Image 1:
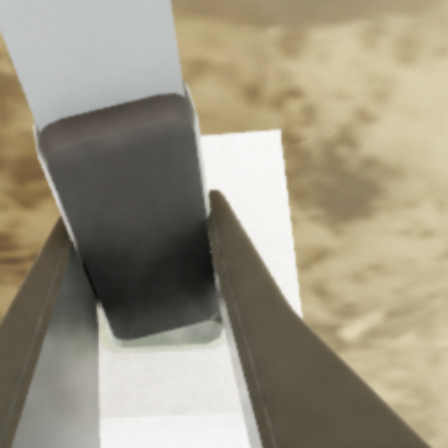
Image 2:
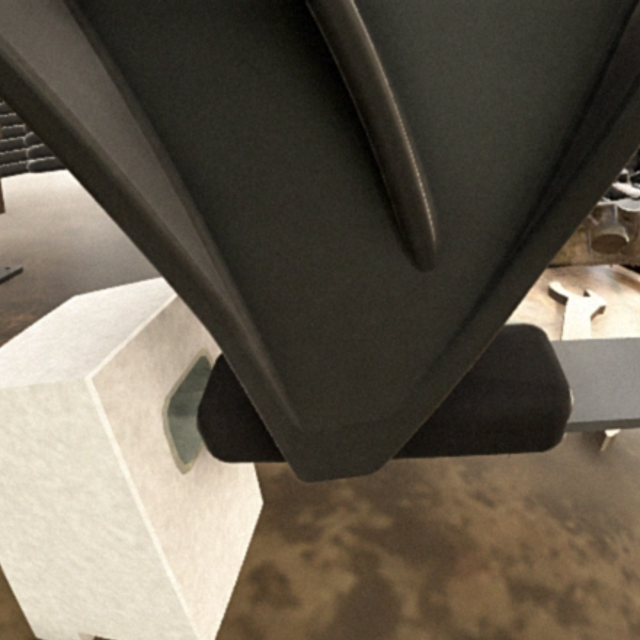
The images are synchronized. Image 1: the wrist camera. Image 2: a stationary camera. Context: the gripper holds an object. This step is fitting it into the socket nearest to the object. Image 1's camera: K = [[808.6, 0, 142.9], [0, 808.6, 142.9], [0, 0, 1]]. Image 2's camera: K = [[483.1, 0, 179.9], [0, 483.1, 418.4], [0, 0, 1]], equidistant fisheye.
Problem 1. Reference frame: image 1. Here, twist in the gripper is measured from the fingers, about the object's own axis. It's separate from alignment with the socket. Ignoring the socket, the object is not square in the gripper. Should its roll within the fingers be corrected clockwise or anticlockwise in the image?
Clockwise

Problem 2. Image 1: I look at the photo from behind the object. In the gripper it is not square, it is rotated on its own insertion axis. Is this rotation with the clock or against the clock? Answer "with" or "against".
against

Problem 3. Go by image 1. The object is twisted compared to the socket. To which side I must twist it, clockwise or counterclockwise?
Clockwise

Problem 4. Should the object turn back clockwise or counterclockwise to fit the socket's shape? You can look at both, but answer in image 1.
clockwise
